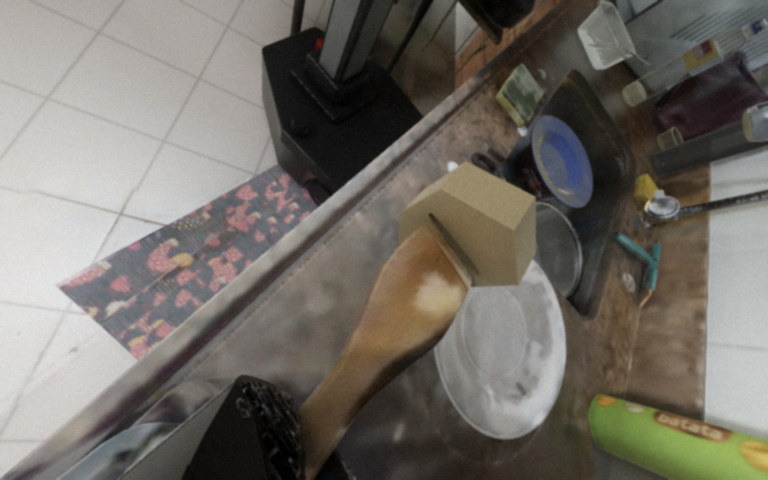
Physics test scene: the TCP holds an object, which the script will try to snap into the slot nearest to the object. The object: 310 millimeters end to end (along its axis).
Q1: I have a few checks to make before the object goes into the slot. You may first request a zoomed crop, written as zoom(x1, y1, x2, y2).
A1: zoom(200, 80, 600, 480)
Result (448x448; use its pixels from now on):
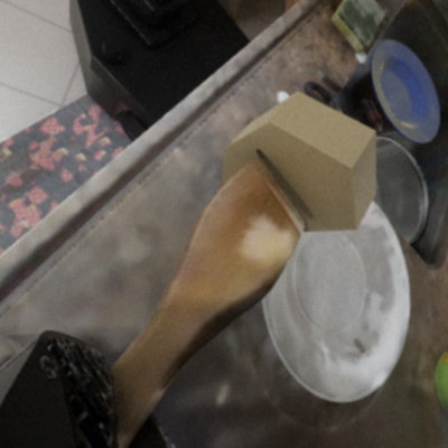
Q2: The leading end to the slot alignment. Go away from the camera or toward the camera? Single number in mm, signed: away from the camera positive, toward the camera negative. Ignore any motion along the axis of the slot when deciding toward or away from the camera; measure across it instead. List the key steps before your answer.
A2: Leading end at x=281, y=190, slot at x=285, y=185
Gap along the axis ≈ 6.9 mm
Pushed straight in, it lands at x=286, y=183
Its miss has a component of 1.6 px toward the camera
Scale that way ≈ 0.87 px/mm
Offset = 1.6 / 0.87 = 1.8 mm
=> +1.8
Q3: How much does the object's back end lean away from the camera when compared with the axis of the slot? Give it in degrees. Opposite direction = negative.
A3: -16
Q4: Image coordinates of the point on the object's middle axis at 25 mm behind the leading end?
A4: x=265, y=211
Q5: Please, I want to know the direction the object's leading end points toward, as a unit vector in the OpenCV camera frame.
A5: [0.56, -0.48, 0.68]
